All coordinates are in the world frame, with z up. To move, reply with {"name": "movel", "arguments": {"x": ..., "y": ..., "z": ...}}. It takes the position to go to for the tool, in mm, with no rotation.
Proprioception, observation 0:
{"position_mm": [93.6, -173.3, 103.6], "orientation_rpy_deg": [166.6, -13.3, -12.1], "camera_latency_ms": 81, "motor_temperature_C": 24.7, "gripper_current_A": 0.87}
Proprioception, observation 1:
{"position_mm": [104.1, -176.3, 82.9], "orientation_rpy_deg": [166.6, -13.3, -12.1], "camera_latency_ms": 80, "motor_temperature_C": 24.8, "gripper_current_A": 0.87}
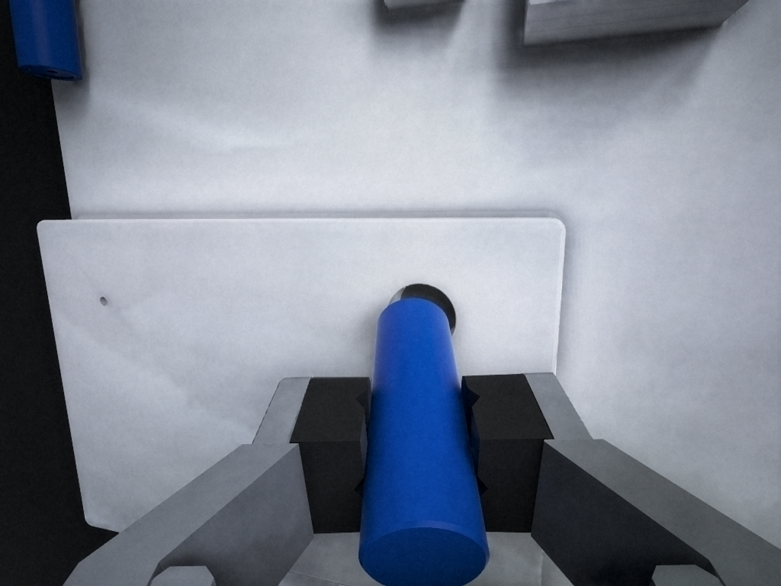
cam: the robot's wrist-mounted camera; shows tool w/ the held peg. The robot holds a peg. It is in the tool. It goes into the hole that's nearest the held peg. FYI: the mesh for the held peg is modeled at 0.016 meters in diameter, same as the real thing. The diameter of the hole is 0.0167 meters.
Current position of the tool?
[104.1, -176.3, 82.9]
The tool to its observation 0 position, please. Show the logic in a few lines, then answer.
Now at [104.1, -176.3, 82.9]
Move by [-10.5, 3.0, 20.7]
x: 104.1 - 10.5 = 93.6
y: -176.3 + 3.0 = -173.3
z: 82.9 + 20.7 = 103.6
Final answer: {"name": "movel", "arguments": {"x": 93.6, "y": -173.3, "z": 103.6}}
